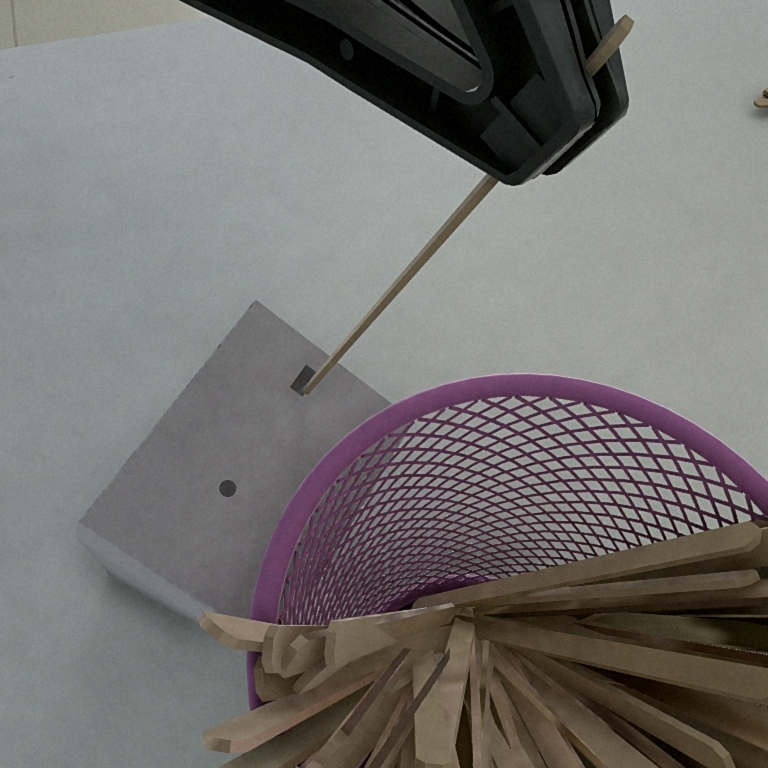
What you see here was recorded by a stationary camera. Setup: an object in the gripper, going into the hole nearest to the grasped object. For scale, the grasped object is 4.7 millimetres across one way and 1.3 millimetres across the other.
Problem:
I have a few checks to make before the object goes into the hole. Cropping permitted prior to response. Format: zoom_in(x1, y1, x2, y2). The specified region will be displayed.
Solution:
zoom_in(250, 330, 360, 440)
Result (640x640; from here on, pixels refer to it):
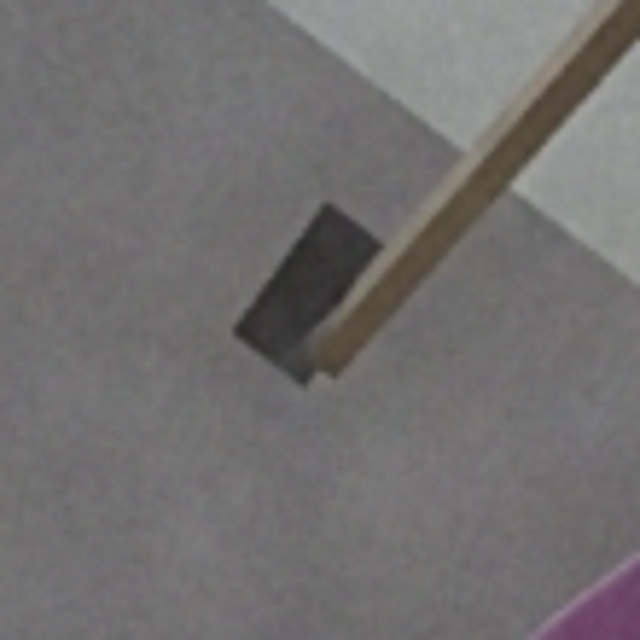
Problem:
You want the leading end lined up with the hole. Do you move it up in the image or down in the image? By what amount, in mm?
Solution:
2.5 mm up
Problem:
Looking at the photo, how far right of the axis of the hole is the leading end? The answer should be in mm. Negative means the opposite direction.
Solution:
0.2
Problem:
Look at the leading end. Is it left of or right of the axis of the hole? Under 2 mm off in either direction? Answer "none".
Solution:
none
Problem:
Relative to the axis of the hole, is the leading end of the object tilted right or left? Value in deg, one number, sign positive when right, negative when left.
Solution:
-1
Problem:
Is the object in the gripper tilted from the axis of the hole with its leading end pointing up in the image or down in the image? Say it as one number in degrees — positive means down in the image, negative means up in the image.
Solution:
7
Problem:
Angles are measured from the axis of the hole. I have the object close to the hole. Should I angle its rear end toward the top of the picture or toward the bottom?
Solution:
Bottom
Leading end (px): (337, 339)
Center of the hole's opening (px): (315, 293)
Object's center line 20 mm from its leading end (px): (511, 140)
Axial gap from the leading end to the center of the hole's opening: 2.5 mm
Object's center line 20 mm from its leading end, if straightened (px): (502, 201)
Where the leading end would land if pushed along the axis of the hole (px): (319, 354)
